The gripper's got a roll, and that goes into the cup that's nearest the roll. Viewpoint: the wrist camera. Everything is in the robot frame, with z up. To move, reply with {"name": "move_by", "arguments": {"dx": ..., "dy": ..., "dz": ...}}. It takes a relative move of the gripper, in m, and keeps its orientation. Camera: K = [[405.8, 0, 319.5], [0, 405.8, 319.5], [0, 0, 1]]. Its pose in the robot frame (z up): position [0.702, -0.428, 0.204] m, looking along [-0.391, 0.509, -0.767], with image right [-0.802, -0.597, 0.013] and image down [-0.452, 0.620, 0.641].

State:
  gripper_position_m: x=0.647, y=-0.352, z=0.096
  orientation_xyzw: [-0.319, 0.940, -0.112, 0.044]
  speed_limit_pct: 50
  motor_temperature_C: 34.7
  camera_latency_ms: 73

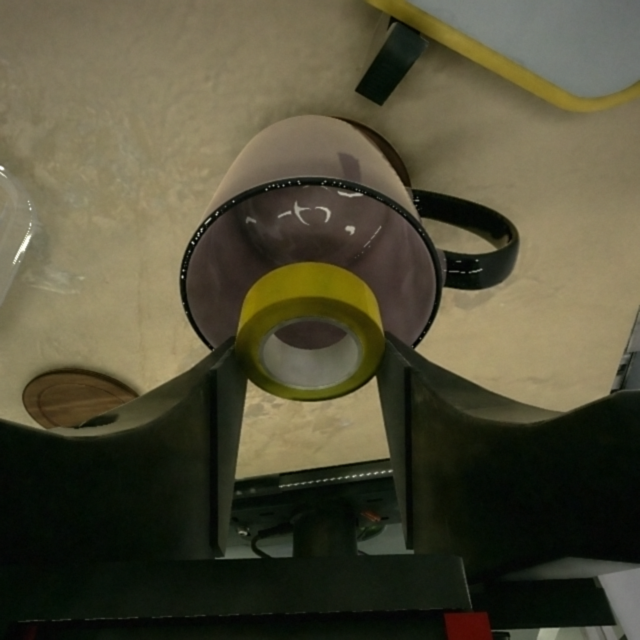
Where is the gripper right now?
x=0.647, y=-0.352, z=0.096
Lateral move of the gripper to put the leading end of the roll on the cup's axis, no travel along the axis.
{"name": "move_by", "arguments": {"dx": 0.002, "dy": -0.003, "dz": 0.000}}
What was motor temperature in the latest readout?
34.7 C
